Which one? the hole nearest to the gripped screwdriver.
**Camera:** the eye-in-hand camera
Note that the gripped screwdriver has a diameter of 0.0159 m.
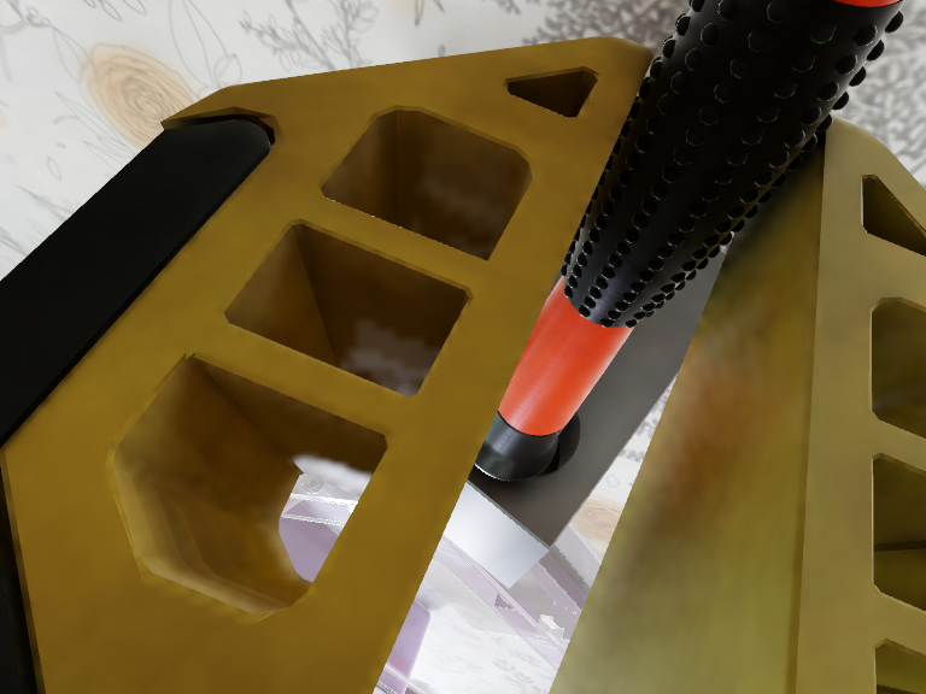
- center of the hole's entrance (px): (524, 421)
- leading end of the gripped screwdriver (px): (507, 436)
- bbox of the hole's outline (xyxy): [467, 369, 580, 476]
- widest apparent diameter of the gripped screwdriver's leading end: 98 px
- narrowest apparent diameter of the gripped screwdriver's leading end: 88 px
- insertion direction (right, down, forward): [-0.19, 0.48, 0.85]
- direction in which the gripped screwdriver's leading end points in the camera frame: [-0.18, 0.44, 0.88]
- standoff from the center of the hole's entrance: 1 mm
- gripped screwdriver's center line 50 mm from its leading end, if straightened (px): (617, 259)
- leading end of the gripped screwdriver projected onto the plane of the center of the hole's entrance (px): (505, 439)
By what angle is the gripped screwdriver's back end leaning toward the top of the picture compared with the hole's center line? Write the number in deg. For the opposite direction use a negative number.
-3
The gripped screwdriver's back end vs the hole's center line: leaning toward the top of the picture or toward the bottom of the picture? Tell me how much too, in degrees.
down, 3 degrees
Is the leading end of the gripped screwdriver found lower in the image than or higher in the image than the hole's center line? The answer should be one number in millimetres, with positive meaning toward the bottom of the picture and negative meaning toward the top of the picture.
4
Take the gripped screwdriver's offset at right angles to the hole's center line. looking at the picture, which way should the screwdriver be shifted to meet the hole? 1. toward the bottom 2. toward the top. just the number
2
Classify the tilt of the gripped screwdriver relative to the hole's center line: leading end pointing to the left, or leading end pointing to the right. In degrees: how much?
right, 1 degree
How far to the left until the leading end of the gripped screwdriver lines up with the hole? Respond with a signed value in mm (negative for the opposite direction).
-3
